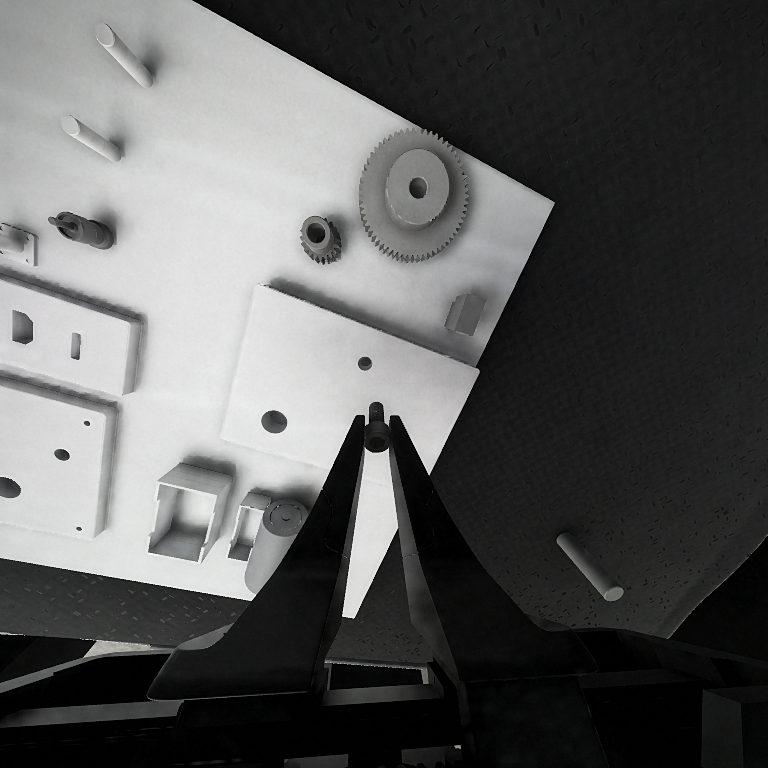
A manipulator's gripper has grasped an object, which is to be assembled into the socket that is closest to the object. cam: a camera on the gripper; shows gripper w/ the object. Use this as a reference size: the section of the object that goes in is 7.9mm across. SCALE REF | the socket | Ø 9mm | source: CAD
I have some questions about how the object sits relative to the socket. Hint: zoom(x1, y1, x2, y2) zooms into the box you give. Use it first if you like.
zoom(290, 320, 440, 470)
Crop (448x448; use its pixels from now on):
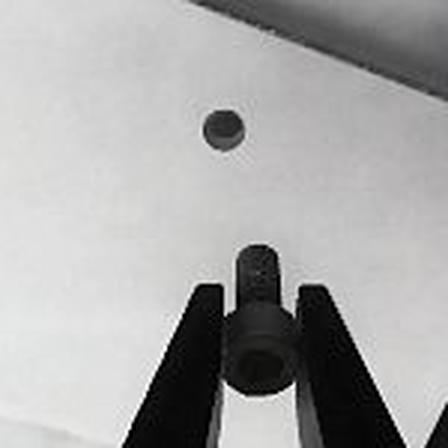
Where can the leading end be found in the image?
(257, 260)
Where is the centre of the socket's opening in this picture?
(224, 130)
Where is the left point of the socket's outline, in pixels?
(203, 130)
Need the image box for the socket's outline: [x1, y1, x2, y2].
[203, 109, 245, 150]
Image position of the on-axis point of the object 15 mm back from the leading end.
(259, 311)
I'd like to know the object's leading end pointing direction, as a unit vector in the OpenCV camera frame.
[-0.05, -0.47, 0.88]
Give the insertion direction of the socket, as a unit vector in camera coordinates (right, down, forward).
[-0.07, -0.27, 0.96]
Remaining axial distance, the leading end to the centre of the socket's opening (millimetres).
Hard to tell when looking along the axis: about 15 to 31 mm. A look from the side would settle it.
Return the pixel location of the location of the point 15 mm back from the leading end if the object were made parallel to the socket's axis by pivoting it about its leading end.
(261, 293)
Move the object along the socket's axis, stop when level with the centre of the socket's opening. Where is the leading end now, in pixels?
(252, 212)
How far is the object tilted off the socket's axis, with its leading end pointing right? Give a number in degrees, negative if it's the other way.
1
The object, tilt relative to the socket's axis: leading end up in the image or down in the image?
Up
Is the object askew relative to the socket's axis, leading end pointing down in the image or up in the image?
Up
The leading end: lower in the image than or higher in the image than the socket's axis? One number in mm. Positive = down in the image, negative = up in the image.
18.8
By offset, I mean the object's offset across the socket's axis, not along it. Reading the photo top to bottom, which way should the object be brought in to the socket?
Toward the top
